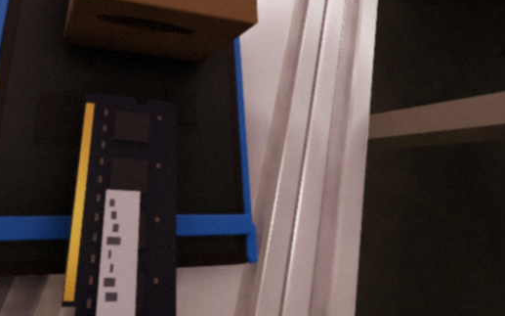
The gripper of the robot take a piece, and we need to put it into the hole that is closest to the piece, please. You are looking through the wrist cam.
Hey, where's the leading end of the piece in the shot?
x=132, y=97
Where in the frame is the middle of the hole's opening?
x=147, y=24
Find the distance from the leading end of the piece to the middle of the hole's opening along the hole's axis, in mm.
25.2 mm
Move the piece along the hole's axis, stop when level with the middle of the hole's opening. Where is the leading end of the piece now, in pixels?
x=138, y=26
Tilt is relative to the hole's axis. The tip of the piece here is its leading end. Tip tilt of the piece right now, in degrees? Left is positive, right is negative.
+2°
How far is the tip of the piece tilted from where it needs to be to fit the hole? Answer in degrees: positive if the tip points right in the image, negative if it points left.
-2°
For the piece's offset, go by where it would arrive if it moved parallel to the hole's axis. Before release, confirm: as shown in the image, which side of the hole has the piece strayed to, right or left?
Left
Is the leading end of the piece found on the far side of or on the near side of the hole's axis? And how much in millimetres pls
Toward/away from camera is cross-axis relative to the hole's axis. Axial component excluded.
Far side, 2.3 mm
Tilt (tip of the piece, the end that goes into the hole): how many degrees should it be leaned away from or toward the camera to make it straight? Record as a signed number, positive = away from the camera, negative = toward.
-6°
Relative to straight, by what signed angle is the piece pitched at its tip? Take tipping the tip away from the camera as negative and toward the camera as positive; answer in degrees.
-6°
